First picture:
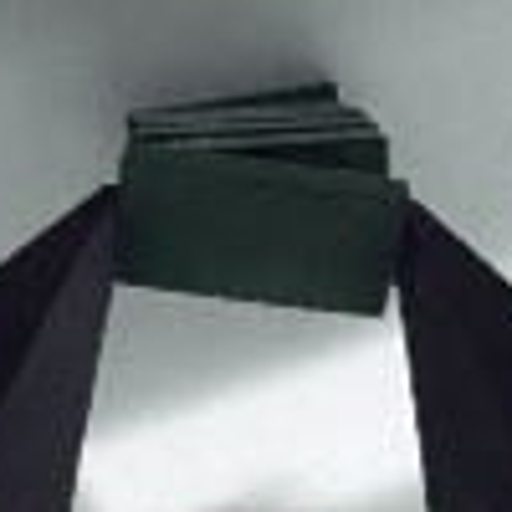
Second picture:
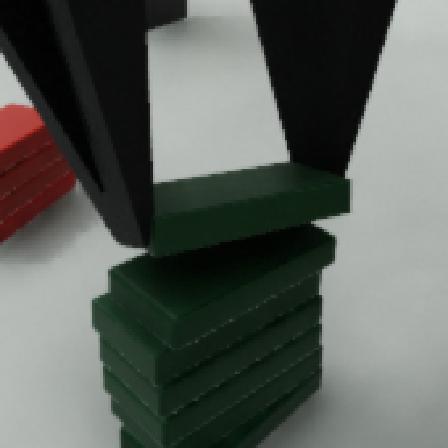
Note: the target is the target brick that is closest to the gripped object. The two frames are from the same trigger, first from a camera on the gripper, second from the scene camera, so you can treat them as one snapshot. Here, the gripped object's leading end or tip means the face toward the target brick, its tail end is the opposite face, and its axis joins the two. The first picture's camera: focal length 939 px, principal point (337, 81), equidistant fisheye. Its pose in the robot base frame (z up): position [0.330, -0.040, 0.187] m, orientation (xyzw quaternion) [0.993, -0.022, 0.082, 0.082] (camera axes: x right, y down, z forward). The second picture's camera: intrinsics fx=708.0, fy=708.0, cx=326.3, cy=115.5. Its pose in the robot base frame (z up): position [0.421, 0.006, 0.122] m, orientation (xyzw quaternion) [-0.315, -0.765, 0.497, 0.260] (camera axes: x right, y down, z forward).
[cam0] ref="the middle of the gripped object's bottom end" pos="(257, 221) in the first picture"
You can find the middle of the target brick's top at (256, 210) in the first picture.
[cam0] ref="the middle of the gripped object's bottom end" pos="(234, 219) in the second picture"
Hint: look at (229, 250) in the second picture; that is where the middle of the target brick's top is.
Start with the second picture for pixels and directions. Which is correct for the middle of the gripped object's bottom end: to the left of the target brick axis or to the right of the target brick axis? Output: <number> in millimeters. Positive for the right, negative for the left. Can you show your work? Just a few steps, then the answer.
Leading end at (234, 219), target brick at (229, 250)
Gap along the axis ≈ 7.1 mm
Pushed straight on, it lands at (232, 250)
Its miss has a component of 3.2 px to the right
Scale that way ≈ 5.07 px/mm
Offset = 3.2 / 5.07 = 0.6 mm
=> 0.6
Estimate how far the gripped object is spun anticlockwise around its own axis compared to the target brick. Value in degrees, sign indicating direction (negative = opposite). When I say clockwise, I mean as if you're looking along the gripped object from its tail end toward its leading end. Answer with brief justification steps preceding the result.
Across its leading end, its midline runs from (130, 241) to (320, 201)
Matched to the target brick, that would run from (141, 247) to (307, 197)
So it's rolled about 11° clockwise
=> -11
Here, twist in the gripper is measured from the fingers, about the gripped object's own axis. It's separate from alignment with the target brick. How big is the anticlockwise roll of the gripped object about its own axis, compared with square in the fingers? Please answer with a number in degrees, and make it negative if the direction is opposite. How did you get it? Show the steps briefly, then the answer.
Across its leading end, its midline runs from (130, 241) to (320, 201)
Square in the fingers, that would run from (136, 245) to (313, 199)
So it's rolled about 6° clockwise
=> -6
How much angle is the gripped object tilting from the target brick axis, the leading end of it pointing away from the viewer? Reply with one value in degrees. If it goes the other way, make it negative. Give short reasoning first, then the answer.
Leading end at (234, 219)
10 mm back along its center line: (233, 169)
If it were straight, that would be at (236, 173)
The difference has a component of 5.3 px away from the viewer
At about 2.36 px/mm, that's 5.3 / 2.36 = 2.2 mm
Its tail end leans asin(2.2 / 10) = 13° that way, so its leading end points toward the viewer
=> -13
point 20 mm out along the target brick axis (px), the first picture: (268, 252)
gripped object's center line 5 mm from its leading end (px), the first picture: (257, 237)
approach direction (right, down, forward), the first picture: [-0.17, -0.16, 0.97]
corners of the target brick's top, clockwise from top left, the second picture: (104, 266), (269, 197), (340, 235), (175, 323)
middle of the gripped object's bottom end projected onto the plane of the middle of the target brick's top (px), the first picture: (254, 207)
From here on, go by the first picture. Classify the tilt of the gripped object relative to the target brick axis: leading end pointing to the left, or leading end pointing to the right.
right
